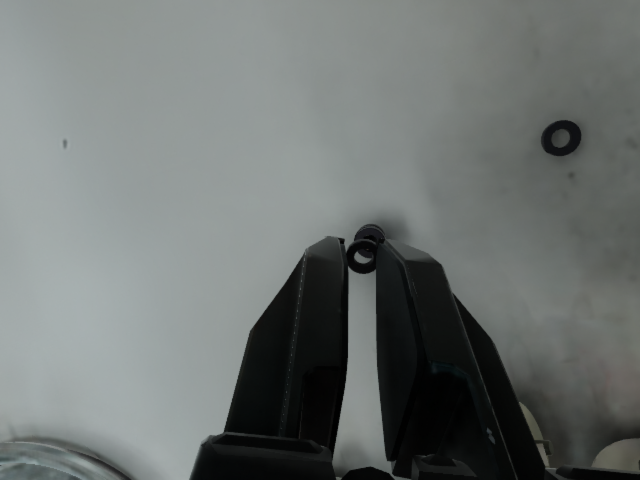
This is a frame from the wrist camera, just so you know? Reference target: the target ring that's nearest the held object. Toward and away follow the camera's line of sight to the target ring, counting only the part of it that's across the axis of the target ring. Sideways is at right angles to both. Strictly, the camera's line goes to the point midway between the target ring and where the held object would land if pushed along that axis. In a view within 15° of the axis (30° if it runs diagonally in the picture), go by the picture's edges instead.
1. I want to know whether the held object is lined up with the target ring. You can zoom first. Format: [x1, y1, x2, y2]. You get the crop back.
[320, 200, 420, 300]
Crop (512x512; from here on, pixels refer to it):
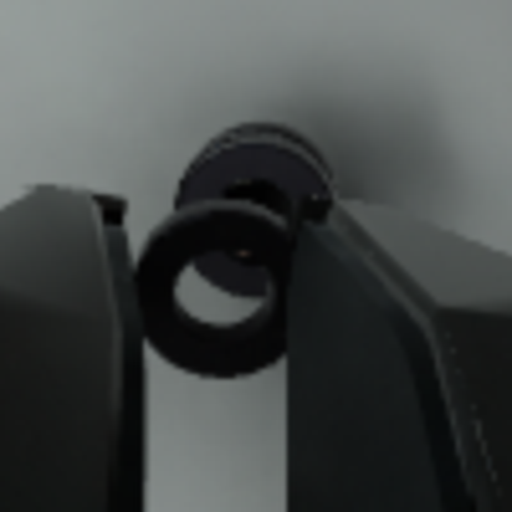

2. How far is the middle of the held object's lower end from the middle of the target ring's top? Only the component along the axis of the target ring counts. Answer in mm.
14.0 mm

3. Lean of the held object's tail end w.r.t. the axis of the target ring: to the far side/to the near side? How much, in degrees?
Unclear from this view: somewhere between 13 deg to the near side and 16 deg to the far side. I'd look again from closer, or from another side.

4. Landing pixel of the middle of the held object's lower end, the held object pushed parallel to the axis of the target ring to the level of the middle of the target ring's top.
(251, 218)

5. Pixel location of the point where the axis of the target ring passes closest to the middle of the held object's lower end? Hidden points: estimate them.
(226, 286)

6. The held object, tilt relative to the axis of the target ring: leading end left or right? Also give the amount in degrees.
Can't tell exactly from this view: probably between 29 deg left and 1 deg right. I'd look again from closer, or from another side.

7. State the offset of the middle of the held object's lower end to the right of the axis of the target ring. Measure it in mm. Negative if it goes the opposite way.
-0.3

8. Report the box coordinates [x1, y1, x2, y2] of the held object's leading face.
[131, 196, 312, 363]

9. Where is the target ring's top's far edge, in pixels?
(222, 293)

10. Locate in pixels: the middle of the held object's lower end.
(221, 281)

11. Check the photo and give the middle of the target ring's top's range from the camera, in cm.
12.5 cm

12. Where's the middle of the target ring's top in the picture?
(255, 223)
